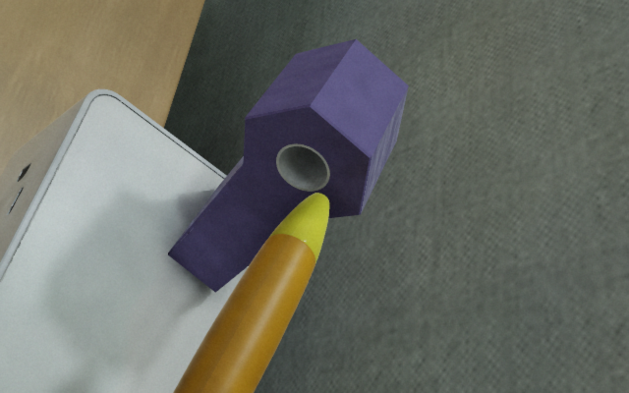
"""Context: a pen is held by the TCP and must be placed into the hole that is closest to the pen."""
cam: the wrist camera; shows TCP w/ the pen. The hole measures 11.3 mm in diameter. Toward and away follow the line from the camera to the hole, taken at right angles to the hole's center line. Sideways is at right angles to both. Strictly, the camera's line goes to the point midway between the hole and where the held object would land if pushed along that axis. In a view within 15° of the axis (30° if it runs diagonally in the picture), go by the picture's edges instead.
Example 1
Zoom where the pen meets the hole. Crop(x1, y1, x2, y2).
crop(200, 100, 440, 340)
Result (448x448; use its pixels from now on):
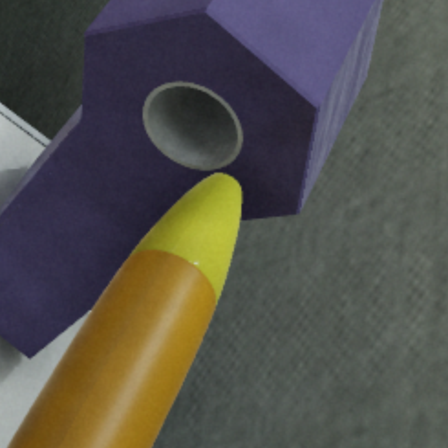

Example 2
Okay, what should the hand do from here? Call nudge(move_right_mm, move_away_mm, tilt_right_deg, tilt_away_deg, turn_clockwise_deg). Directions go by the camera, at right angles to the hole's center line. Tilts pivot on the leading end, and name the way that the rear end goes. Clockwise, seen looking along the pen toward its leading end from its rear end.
nudge(-6.7, 0.4, -1, -5, 0)

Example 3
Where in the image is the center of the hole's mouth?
(192, 126)

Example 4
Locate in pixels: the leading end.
(225, 185)

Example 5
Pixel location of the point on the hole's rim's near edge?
(210, 94)

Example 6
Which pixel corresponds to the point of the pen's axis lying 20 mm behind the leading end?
(155, 313)

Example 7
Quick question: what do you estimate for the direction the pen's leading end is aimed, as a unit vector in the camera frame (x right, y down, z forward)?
[0.37, -0.66, 0.65]

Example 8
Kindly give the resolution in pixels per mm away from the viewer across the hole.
6.3

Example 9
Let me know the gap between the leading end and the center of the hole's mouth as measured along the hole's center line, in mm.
6 mm

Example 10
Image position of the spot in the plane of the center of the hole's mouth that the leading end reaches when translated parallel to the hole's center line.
(242, 154)

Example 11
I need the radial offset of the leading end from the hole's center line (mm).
7 mm
